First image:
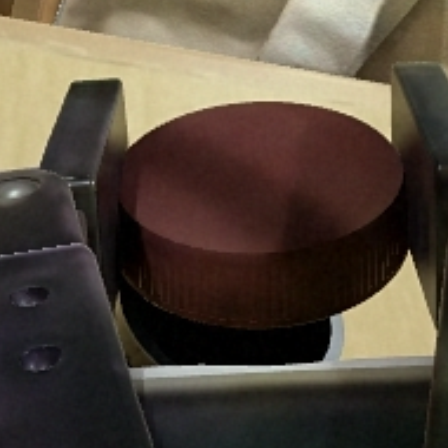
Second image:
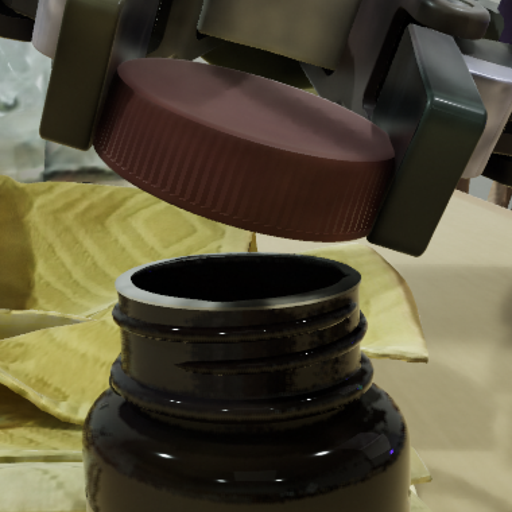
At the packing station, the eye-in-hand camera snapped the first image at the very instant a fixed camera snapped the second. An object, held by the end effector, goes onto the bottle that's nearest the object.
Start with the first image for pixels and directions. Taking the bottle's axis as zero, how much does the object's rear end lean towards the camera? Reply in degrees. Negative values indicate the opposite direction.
-4

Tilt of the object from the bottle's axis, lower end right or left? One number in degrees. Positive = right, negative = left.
22
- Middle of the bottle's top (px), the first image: (233, 301)
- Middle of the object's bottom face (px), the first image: (261, 233)
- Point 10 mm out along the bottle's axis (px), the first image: (253, 254)
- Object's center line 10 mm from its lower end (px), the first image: (258, 171)
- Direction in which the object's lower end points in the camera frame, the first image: [0.05, 0.93, 0.37]
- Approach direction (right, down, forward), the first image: [-0.29, 0.81, 0.51]
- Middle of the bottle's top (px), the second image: (235, 274)
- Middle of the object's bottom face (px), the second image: (234, 174)
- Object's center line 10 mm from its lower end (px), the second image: (255, 108)
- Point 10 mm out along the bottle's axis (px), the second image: (233, 206)
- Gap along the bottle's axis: 14.5 mm
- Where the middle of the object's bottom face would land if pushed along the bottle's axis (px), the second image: (238, 274)
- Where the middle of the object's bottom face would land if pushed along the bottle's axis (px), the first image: (231, 301)

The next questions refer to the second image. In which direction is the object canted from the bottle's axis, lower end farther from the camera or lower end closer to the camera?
Farther

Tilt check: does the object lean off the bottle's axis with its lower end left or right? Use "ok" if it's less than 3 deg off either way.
Left

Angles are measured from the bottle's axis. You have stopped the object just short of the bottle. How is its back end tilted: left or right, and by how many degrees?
Right, 19°
